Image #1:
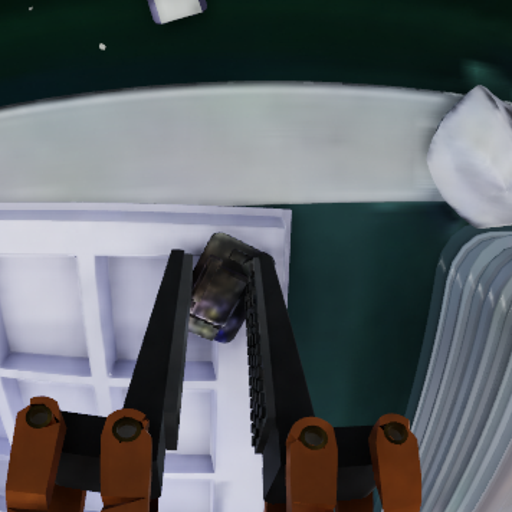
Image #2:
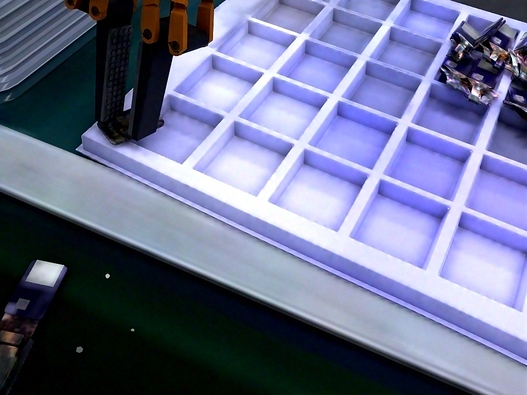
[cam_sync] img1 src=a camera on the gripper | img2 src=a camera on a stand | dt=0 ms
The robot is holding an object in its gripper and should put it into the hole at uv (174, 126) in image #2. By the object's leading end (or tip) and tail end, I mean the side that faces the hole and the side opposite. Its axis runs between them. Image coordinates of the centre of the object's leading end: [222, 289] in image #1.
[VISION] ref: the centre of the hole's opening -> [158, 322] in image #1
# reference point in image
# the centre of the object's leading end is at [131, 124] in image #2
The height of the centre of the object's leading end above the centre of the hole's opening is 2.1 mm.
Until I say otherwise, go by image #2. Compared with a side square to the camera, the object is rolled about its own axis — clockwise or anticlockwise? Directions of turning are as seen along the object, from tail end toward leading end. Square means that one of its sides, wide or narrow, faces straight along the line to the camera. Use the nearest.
anticlockwise

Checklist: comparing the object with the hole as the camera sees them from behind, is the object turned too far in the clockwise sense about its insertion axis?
Yes

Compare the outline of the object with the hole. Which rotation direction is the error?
Clockwise
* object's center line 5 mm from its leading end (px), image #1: [222, 294]
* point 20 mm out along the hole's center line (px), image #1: [152, 348]
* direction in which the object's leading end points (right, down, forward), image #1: [0.00, -0.28, 0.96]
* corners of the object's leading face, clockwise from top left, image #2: [95, 123], [147, 103], [166, 124], [113, 146]
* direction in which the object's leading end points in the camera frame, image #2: [-0.07, 0.65, 0.76]
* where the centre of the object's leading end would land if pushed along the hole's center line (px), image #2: [131, 126]
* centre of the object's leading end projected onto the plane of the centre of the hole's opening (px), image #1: [222, 287]

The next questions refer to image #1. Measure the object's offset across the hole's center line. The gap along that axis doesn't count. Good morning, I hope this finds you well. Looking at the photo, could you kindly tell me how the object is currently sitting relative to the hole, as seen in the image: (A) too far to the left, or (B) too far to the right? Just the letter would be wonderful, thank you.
B

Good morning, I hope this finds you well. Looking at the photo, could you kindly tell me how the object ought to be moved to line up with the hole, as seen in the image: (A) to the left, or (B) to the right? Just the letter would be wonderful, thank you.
A

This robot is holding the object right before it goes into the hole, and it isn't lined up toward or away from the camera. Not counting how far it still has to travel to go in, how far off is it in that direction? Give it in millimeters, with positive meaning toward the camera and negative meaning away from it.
+17 mm
